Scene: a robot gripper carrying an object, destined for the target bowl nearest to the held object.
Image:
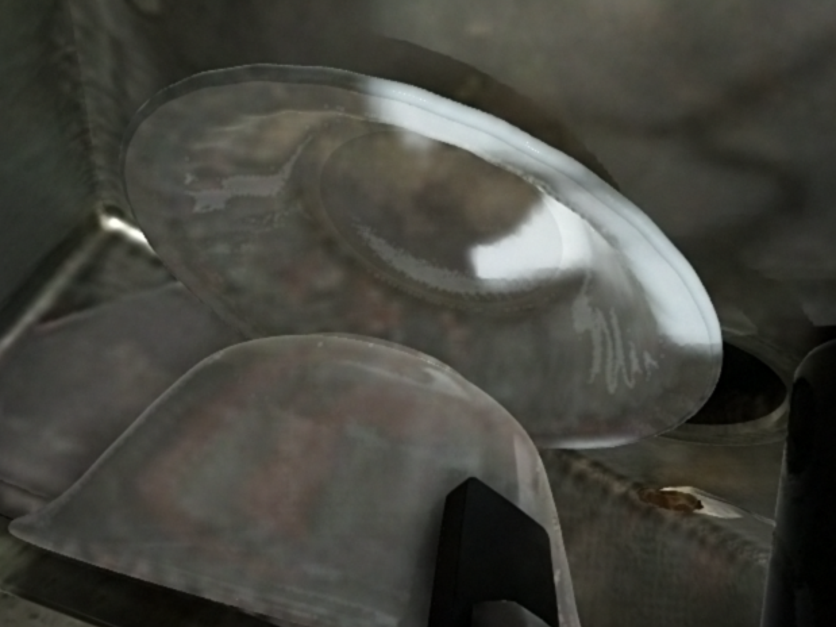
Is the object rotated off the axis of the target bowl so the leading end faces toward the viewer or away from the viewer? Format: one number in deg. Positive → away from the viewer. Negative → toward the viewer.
-1

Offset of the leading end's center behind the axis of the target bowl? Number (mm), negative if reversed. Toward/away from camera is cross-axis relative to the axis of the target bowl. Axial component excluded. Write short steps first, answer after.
Leading end at (381, 375), target bowl at (395, 323)
Gap along the axis ≈ 13.2 mm
Pushed straight in, it lands at (396, 340)
Its miss has a component of 14.7 px away from the viewer
Scale that way ≈ 1.28 px/mm
Offset = 14.7 / 1.28 = 11.5 mm
Answer: 11.5

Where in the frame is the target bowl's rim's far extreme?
(364, 400)

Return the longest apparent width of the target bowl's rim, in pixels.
592

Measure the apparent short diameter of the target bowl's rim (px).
276

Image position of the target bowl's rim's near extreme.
(470, 141)

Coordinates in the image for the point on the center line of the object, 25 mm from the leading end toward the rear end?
(359, 453)

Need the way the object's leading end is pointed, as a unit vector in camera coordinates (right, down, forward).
[0.22, -0.82, 0.53]

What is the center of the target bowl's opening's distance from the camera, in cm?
17.8 cm
